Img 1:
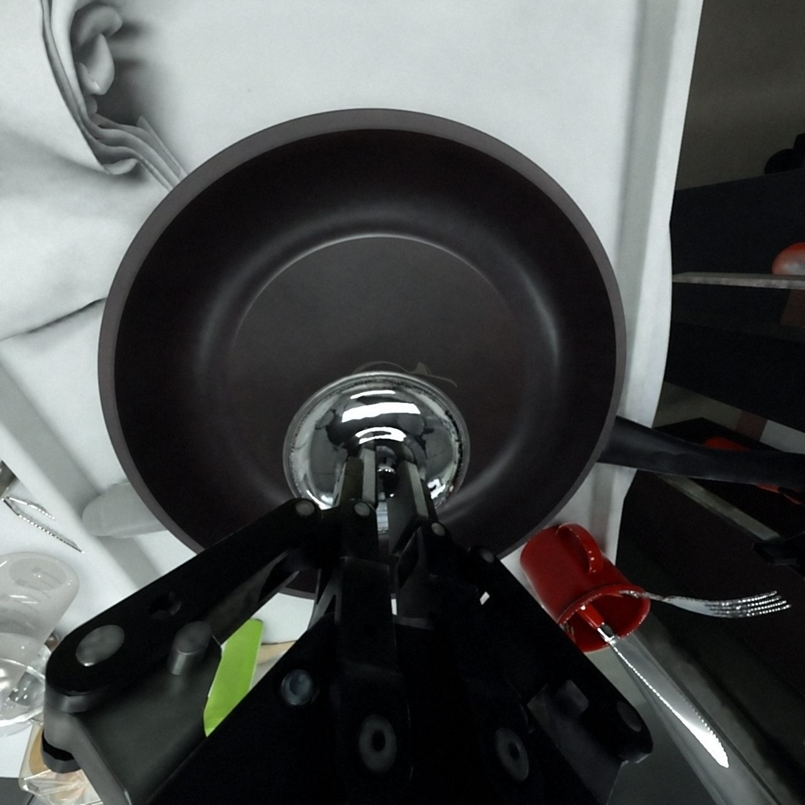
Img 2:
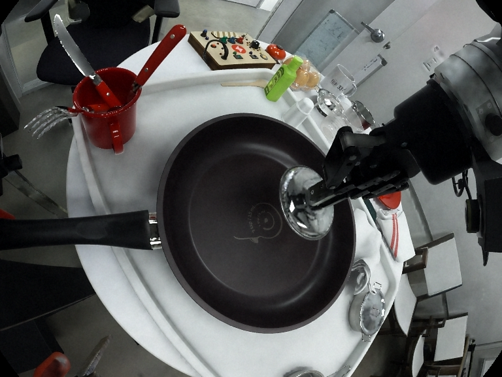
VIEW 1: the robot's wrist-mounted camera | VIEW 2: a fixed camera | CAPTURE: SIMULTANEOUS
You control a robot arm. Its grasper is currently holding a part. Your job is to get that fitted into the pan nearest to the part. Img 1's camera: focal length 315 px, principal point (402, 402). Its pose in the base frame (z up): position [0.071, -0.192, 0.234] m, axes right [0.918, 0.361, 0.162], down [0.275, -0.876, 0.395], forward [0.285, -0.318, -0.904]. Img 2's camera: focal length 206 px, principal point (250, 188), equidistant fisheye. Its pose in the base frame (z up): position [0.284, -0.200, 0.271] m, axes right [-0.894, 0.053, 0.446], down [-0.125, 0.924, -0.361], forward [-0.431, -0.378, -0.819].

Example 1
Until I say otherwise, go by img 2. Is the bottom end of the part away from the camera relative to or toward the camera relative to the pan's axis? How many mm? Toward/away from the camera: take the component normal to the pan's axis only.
Away, 13.9 mm
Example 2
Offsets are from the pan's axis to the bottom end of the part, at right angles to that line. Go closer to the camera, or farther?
Closer.
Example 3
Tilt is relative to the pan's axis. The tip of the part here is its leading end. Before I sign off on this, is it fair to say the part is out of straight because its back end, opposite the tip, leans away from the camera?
Yes
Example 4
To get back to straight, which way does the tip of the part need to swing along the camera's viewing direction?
Away from the camera
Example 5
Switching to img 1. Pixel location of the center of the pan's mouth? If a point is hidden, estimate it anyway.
(396, 430)
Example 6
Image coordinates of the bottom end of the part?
(379, 459)
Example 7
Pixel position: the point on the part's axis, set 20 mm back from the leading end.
(381, 481)
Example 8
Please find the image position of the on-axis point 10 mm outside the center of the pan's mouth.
(399, 438)
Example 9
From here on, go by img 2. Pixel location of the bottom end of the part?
(308, 201)
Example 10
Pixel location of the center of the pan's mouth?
(283, 210)
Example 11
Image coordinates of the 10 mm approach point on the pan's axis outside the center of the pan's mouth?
(287, 208)
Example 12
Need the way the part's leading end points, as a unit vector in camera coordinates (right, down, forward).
[-0.50, 0.31, 0.81]
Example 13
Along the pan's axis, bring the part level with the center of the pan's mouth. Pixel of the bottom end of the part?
(291, 209)
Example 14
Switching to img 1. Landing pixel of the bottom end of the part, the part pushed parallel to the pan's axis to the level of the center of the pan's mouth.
(374, 427)
